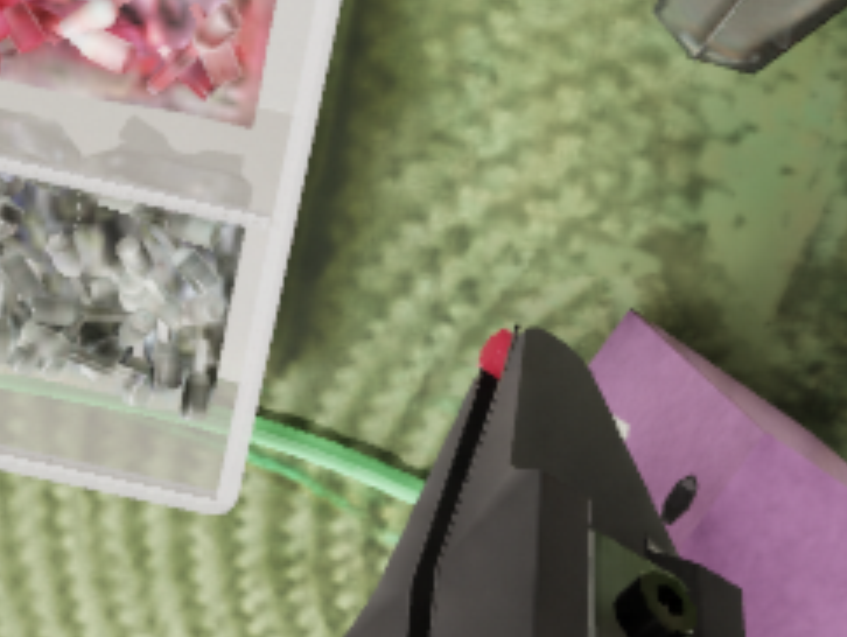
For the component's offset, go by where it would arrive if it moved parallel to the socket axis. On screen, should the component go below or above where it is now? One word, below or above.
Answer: below

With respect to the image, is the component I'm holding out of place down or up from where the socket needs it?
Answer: up

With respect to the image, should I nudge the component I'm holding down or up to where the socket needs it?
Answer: down

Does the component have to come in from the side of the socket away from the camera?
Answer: No

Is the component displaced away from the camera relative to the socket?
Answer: No
